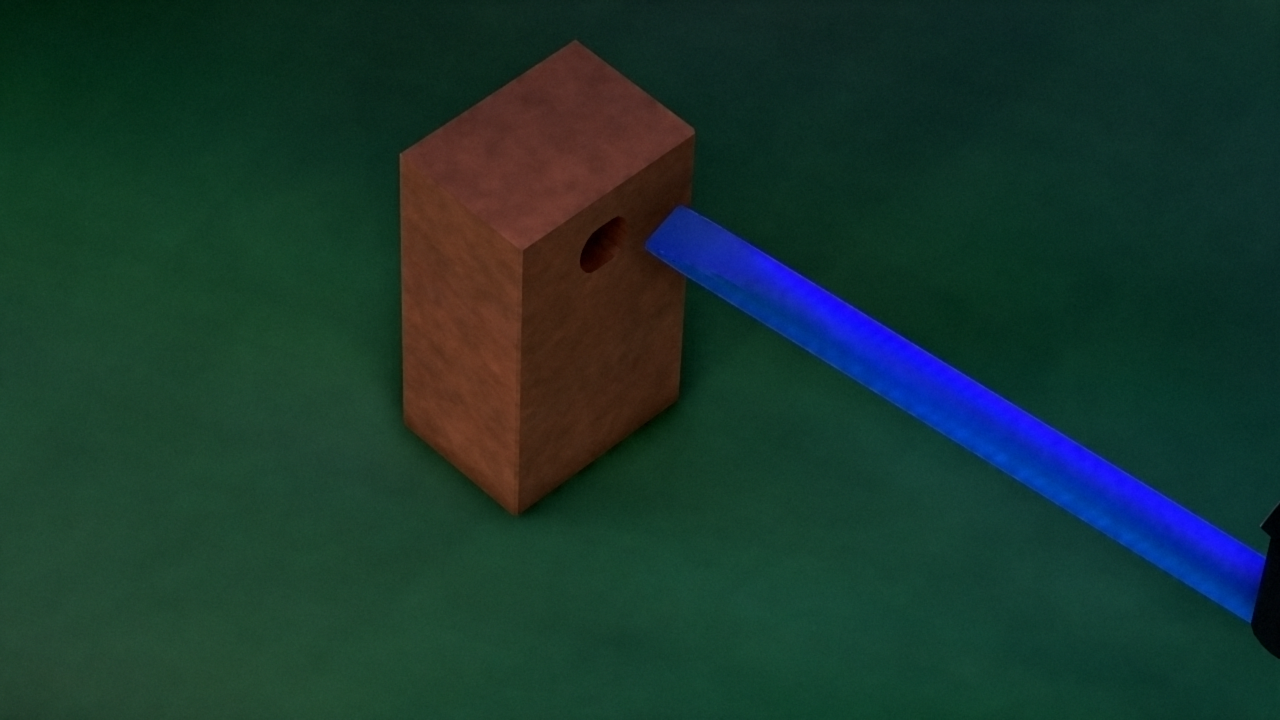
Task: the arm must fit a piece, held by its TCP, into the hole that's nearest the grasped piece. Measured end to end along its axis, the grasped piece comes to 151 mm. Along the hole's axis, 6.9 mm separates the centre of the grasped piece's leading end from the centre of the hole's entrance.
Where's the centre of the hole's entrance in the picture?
[604, 244]
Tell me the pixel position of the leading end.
[661, 225]
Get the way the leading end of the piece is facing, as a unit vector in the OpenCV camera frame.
[-0.77, -0.49, 0.40]
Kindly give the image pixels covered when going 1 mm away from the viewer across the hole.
3.4
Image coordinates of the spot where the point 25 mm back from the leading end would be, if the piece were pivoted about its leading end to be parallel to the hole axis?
[789, 324]
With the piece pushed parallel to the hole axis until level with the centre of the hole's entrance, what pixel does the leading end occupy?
[627, 199]
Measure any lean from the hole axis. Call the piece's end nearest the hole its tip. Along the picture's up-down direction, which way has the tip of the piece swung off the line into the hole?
Downward
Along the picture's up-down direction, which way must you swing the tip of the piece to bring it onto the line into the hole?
Upward
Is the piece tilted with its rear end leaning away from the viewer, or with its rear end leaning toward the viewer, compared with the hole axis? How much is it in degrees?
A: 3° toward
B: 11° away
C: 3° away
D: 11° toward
C
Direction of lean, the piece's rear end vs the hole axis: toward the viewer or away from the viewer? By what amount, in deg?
3° away
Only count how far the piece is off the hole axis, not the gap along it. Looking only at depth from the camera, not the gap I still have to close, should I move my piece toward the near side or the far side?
Toward the far side.
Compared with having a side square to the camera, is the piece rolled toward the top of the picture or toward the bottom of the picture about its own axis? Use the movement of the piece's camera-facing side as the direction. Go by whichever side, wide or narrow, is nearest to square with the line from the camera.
Up
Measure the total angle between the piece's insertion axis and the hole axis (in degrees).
7
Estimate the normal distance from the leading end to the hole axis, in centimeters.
0.76
